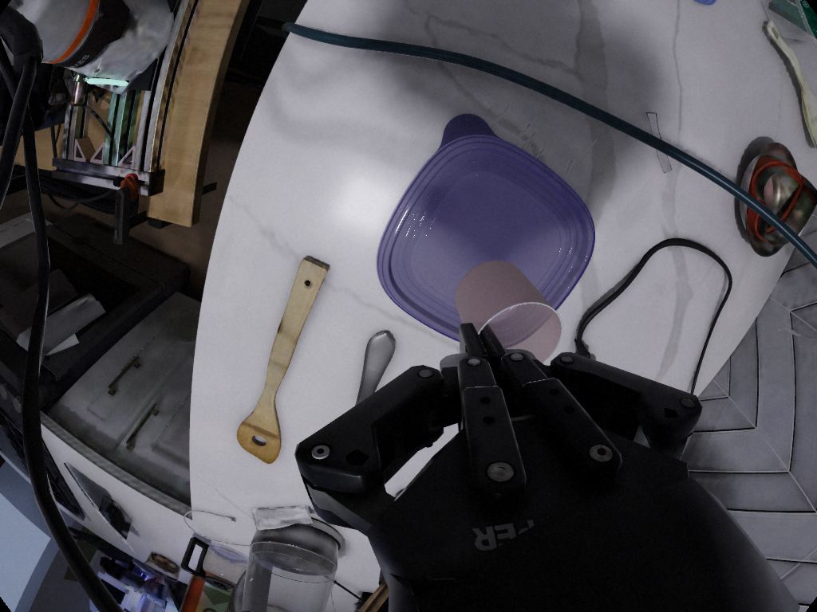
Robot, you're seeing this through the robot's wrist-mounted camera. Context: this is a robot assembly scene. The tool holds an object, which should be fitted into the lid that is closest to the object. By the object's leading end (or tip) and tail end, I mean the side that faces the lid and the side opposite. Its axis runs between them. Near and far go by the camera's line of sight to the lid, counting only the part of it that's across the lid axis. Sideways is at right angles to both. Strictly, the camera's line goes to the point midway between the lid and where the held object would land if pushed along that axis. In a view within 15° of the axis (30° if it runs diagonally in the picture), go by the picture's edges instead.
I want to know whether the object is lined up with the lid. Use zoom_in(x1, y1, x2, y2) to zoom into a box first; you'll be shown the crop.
zoom_in(240, 50, 630, 440)
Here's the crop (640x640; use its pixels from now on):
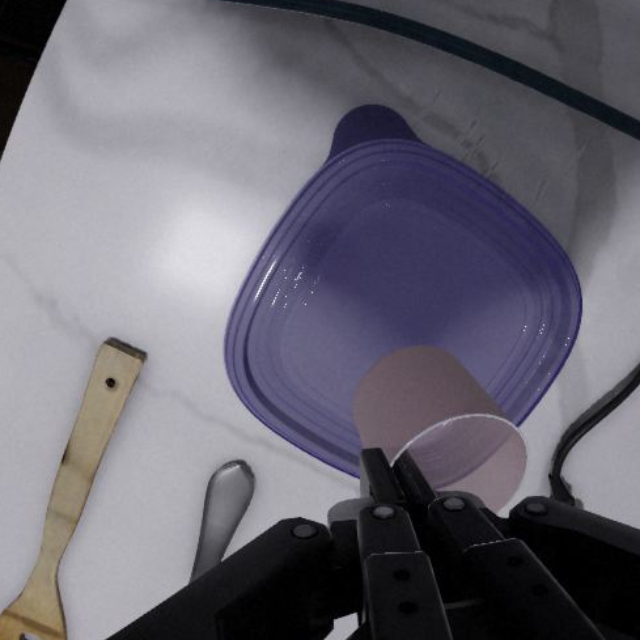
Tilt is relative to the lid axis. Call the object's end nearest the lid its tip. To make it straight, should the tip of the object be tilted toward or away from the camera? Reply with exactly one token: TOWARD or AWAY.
AWAY
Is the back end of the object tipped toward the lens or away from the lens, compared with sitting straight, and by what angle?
Away from the lens, 10°
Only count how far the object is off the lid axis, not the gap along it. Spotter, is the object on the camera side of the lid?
Yes
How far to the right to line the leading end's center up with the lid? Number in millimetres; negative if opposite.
14
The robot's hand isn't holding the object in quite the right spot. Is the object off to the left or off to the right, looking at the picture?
It's off to the left.
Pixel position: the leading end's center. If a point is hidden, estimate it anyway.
[410, 397]
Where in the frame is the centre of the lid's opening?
[415, 338]
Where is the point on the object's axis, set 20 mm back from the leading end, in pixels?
[428, 428]
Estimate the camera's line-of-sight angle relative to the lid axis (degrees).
23°
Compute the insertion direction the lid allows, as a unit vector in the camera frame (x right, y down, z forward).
[0.01, -0.45, 0.89]
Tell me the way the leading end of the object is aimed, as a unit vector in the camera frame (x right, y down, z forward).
[-0.11, -0.55, 0.83]
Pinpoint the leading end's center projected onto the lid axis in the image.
[459, 406]
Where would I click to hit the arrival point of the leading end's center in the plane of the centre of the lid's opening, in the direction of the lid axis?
[377, 330]
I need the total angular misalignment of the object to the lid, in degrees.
10°
